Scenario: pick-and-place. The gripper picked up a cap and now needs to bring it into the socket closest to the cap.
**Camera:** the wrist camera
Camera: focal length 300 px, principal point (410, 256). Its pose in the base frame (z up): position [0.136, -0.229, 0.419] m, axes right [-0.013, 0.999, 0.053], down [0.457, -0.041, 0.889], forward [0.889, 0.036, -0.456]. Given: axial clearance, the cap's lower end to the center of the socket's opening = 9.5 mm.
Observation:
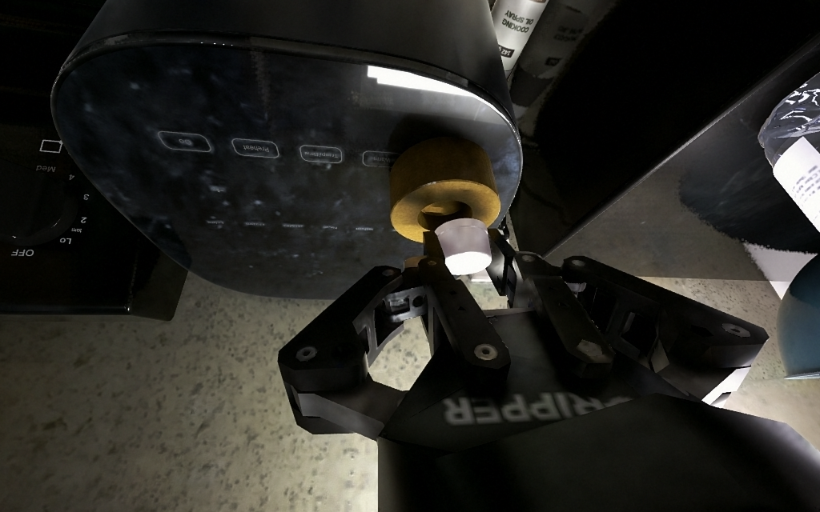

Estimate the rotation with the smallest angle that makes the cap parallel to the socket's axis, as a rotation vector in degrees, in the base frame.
[0, -1, 0]
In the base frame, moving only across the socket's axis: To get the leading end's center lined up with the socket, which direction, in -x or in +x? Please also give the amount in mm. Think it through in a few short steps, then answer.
Move right ≈ -7.1 mm, along [-0.21, 0.98, 0.00]
Move away from the camera ≈ -2.8 mm, along [0.98, 0.21, 0.00]
x: -7.1 × -0.21 + -2.8 × 0.98 = -1.3 mm
Answer: -x, 1.3 mm
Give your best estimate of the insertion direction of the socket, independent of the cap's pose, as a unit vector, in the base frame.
[0.00, 0.00, -1.00]
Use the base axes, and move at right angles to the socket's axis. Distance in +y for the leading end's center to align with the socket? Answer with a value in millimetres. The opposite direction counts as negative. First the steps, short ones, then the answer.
Move right ≈ -7.1 mm, along [-0.21, 0.98, 0.00]
Move away from the camera ≈ -2.8 mm, along [0.98, 0.21, 0.00]
y: -7.1 × 0.98 + -2.8 × 0.21 = -7.5 mm
Answer: -7.5
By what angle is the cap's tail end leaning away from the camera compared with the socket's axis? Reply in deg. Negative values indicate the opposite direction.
1
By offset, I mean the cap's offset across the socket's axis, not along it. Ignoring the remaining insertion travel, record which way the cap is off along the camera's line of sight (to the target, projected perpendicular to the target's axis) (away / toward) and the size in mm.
Away, 2.8 mm
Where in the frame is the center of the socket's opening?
(444, 217)
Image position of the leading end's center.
(460, 232)
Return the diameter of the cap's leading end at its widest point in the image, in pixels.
54 px
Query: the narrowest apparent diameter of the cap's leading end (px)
26 px
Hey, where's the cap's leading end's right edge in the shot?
(486, 228)
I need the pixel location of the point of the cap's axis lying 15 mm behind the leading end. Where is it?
(463, 256)
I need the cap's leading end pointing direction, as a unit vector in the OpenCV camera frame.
[-0.05, -0.90, 0.44]
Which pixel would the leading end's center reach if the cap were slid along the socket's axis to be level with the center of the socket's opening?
(457, 218)
